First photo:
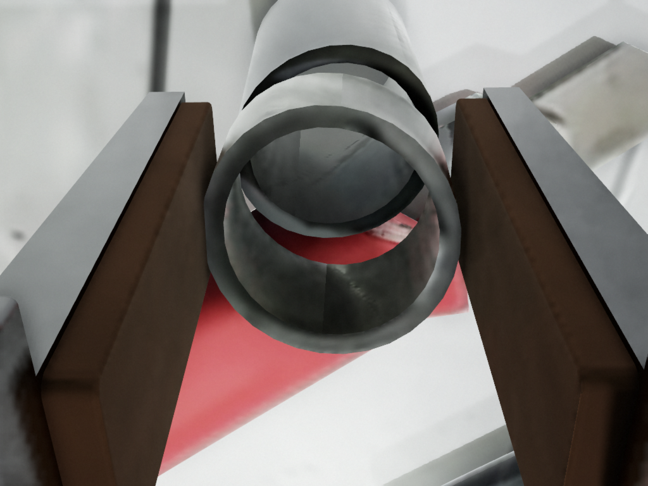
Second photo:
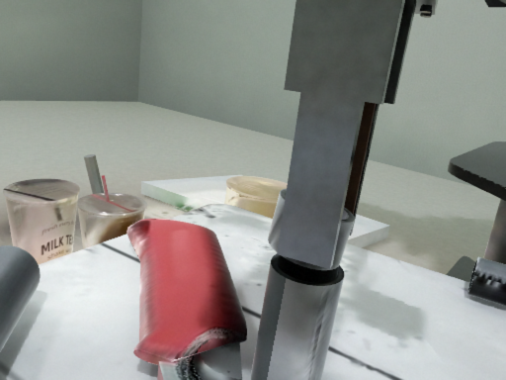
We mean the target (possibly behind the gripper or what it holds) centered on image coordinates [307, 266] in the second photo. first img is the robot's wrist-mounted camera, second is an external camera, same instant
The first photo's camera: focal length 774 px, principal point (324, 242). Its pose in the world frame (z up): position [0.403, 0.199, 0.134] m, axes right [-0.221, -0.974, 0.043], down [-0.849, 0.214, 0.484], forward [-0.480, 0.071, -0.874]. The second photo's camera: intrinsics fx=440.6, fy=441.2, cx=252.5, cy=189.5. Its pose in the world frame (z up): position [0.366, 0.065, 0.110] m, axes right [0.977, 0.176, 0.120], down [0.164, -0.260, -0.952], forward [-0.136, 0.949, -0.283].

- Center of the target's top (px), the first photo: (336, 148)
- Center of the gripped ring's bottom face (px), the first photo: (334, 178)
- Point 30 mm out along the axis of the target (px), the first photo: (355, 277)
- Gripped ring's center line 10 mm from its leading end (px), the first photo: (333, 205)
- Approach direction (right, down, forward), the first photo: [-0.04, -0.48, 0.87]
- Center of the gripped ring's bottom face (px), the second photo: (304, 251)
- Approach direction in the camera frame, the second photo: [-0.12, 0.95, 0.28]
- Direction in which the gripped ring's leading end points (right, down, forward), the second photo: [-0.26, 0.93, 0.27]
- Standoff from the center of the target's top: 4.6 mm
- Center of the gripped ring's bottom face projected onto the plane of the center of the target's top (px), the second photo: (302, 264)
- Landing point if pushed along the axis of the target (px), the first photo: (331, 163)
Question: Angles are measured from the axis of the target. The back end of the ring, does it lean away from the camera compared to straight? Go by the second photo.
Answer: Yes
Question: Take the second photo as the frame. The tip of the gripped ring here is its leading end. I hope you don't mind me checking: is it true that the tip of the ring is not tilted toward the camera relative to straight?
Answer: No
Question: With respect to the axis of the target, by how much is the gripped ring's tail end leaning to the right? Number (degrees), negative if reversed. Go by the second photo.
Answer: 8
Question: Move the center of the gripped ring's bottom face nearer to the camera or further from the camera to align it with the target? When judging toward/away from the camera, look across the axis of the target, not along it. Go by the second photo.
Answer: Nearer
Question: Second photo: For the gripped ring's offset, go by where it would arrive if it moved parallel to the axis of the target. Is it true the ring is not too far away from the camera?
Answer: No
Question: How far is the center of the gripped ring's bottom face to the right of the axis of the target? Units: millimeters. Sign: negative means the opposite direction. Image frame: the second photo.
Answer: -1.8
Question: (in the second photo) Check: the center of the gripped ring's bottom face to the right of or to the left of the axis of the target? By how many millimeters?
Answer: 1.8 mm left
